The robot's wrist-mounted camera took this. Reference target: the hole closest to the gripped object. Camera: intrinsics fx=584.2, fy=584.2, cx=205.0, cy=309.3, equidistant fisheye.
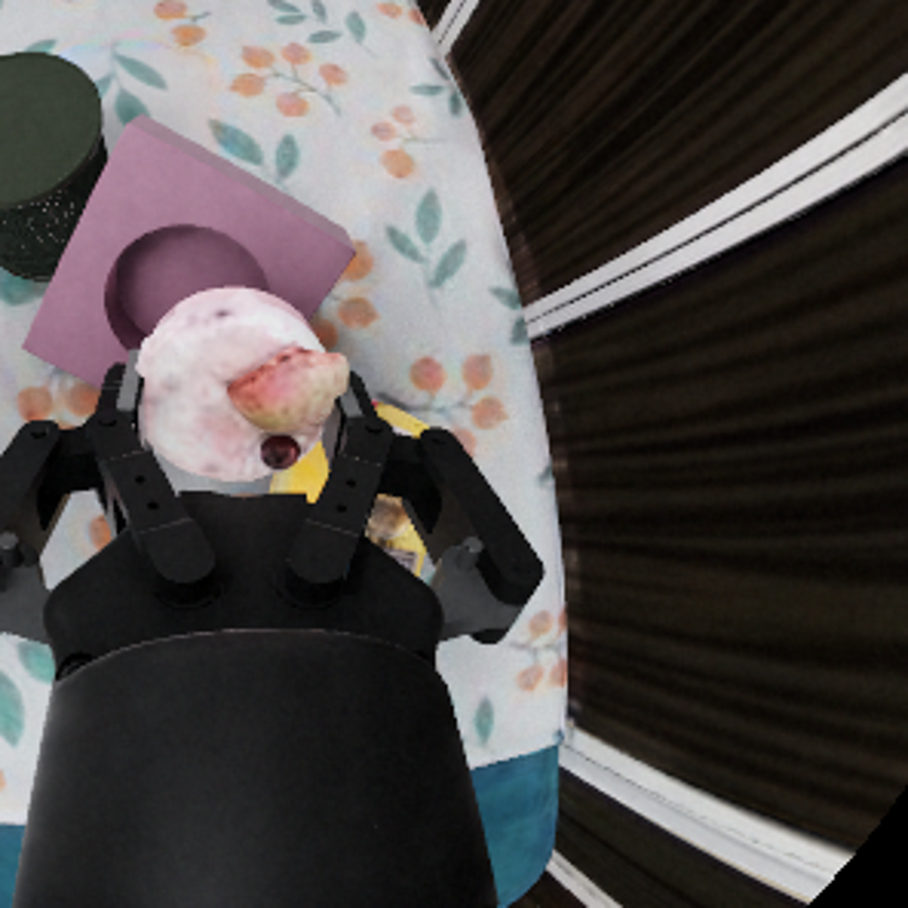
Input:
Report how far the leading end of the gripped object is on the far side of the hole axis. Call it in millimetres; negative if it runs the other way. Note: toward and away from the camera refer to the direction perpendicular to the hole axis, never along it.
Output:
4
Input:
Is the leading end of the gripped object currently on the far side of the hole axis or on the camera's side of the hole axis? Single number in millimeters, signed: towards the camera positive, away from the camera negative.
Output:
-4
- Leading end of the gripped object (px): [233, 363]
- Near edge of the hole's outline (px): [195, 225]
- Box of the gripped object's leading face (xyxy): [148, 285, 319, 429]
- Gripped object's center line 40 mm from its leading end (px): [232, 435]
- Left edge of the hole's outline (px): [104, 295]
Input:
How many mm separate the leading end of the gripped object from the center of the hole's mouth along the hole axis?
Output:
Hard to tell at this size: about 26 to 51 mm. A closer look would help.
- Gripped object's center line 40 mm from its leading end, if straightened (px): [230, 430]
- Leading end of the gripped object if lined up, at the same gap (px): [177, 347]
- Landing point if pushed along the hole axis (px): [235, 319]
